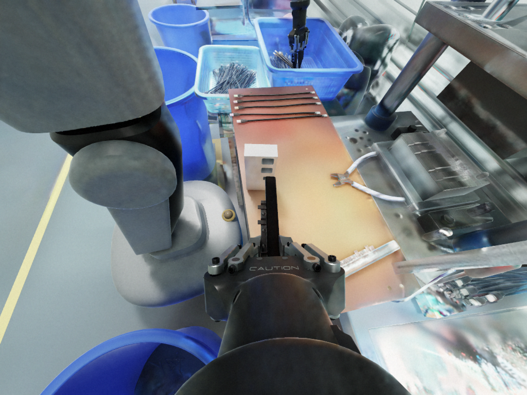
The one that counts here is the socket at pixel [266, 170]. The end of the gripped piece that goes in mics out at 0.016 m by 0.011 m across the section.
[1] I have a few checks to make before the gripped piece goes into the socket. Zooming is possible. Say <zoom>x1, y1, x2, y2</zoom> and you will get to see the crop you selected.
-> <zoom>220, 130, 320, 230</zoom>
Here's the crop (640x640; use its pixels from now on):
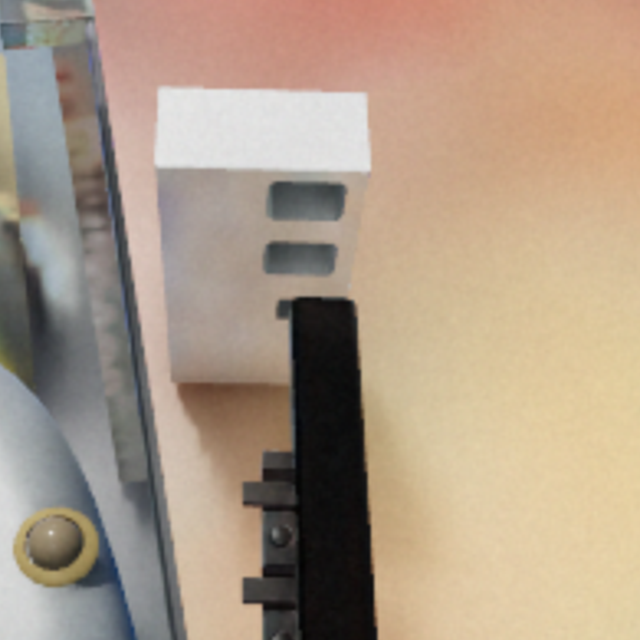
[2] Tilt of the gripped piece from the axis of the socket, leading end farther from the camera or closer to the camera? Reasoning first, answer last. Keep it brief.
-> If it were straight, the gripped piece would be seen about 55° from end-on
It's seen about 52° from end-on
Its tail end leans 55 - 52 = 3° closer to the camera, so its leading end points farther from the camera
=> Farther
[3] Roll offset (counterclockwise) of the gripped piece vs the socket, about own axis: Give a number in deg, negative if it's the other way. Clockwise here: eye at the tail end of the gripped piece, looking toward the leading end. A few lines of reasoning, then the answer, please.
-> Across its leading end, its midline runs from [291, 306] to [352, 308]
Matched to the socket, that would run from [291, 306] to [352, 307]
So it's rolled about 2° clockwise
=> -2
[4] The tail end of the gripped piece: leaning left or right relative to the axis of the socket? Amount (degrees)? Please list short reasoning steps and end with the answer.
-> Leading end at [321, 307]
50 mm back along its center line: [329, 485]
If it were straight, that would be at [328, 491]
The difference has a component of 1.0 px right
At about 4.45 px/mm, that's 1.0 / 4.45 = 0.2 mm
Its tail end leans asin(0.2 / 50) = 0° that way
=> 0 deg
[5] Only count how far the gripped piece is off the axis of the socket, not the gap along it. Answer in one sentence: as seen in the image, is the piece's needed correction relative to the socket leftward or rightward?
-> Its needed correction is leftward.
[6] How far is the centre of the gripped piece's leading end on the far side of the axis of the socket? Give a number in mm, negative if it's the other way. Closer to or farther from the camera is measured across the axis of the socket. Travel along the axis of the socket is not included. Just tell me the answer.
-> -10.8
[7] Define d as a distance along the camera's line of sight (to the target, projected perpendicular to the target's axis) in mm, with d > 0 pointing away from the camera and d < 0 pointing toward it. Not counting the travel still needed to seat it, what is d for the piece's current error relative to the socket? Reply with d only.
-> -10.8
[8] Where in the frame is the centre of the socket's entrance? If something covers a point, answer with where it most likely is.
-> [300, 259]
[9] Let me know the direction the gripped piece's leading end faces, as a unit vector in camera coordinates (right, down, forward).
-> [-0.01, -0.85, 0.52]
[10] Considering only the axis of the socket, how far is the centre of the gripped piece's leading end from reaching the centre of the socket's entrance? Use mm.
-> 23.1 mm
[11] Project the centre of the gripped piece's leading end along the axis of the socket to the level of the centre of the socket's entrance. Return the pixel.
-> [319, 232]
